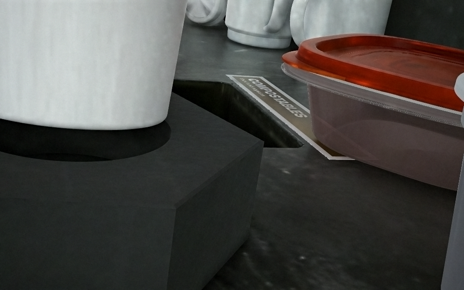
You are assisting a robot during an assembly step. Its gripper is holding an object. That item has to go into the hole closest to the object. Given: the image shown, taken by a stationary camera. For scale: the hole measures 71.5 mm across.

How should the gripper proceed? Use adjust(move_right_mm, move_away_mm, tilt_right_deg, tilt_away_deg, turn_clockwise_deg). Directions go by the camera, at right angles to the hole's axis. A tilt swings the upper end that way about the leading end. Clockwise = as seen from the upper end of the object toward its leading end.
adjust(0.2, 0.4, -1, -8, 0)
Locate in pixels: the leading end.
(69, 109)
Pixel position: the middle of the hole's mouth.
(69, 122)
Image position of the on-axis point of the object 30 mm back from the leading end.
(75, 22)
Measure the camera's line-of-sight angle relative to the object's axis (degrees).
80°
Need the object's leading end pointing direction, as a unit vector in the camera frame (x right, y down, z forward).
[-0.13, 0.97, 0.20]
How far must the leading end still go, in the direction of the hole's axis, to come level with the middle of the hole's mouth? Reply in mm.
5 mm
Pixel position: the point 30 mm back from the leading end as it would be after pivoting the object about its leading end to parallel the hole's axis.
(73, 23)
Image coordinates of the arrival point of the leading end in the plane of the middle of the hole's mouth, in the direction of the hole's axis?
(68, 122)
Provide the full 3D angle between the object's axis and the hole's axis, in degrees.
8°
